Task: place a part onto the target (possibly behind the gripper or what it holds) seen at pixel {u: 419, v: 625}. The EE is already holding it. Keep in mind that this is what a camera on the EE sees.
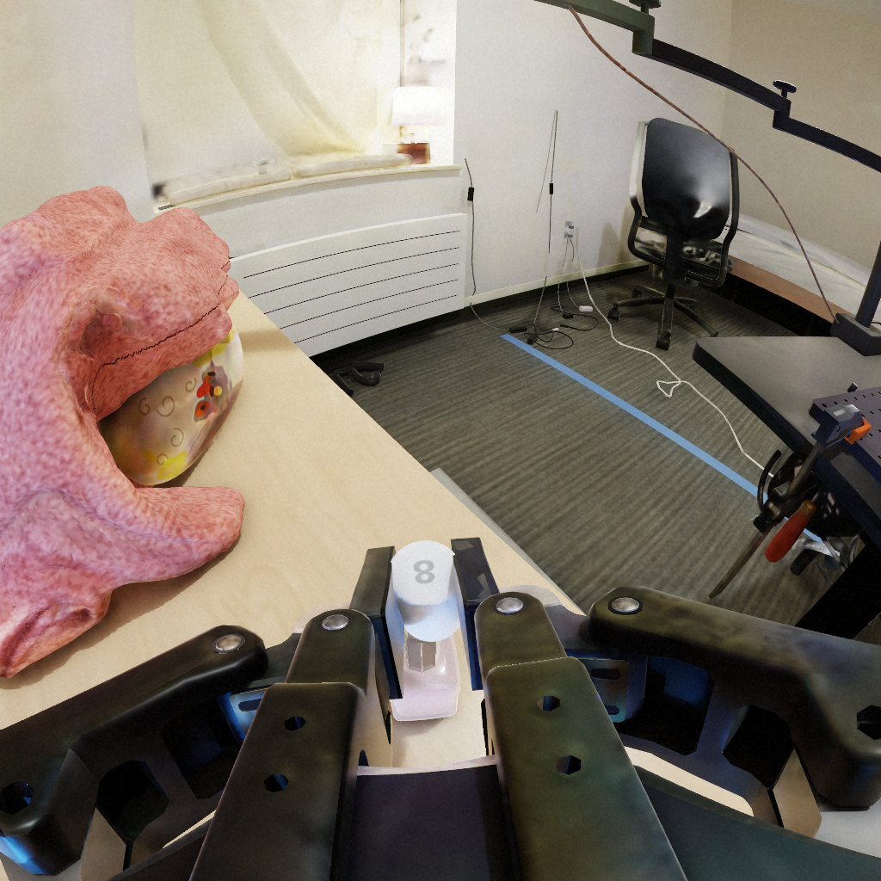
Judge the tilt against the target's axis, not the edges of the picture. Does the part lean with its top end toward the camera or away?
toward
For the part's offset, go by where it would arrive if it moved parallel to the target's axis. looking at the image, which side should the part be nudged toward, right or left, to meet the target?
left
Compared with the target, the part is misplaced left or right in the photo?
Right
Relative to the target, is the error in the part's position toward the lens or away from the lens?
Toward the lens
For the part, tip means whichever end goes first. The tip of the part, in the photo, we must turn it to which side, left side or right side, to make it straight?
left
